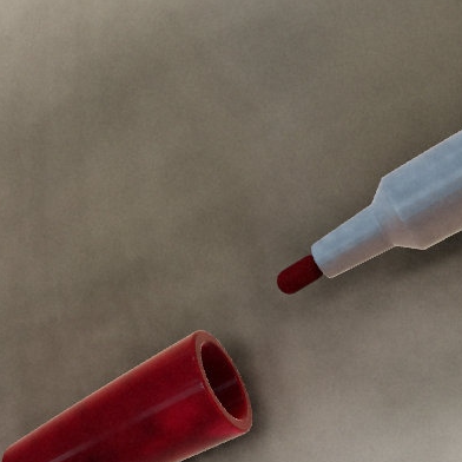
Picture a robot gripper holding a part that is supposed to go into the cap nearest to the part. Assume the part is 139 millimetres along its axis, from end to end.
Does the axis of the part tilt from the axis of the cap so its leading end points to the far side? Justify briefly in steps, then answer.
If it were straight, the part would be seen about 80° from end-on
It's seen about 69° from end-on
Its back end leans 80 - 69 = 11° to the near side, so its leading end points to the far side
=> Yes
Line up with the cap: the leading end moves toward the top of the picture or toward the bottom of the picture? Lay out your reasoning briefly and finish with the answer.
Leading end at (280, 287), cap at (224, 380)
Gap along the axis ≈ 14.5 mm
Pushed straight in, it lands at (192, 332)
Its miss has a component of 57.2 px toward the top of the picture
Scale that way ≈ 6.88 px/mm
Offset = 57.2 / 6.88 = 8.3 mm
=> Down
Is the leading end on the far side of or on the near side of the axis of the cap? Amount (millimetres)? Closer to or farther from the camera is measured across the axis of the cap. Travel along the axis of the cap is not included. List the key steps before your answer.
Leading end at (280, 287), cap at (224, 380)
Gap along the axis ≈ 14.5 mm
Pushed straight in, it lands at (192, 332)
Its miss has a component of 7.2 px to the near side
Scale that way ≈ 2.26 px/mm
Offset = 7.2 / 2.26 = 3.2 mm
=> 3.2 mm to the near side
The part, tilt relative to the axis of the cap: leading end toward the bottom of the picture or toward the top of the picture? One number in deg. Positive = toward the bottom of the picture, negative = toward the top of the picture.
+4
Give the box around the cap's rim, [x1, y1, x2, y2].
[202, 342, 245, 418]
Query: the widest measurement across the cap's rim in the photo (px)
84
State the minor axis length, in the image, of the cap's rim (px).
27
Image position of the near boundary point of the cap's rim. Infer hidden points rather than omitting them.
(212, 388)
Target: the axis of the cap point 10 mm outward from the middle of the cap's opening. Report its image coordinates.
(282, 351)
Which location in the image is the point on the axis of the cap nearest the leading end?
(309, 338)
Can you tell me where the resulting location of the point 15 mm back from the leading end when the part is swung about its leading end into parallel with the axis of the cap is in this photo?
(377, 239)
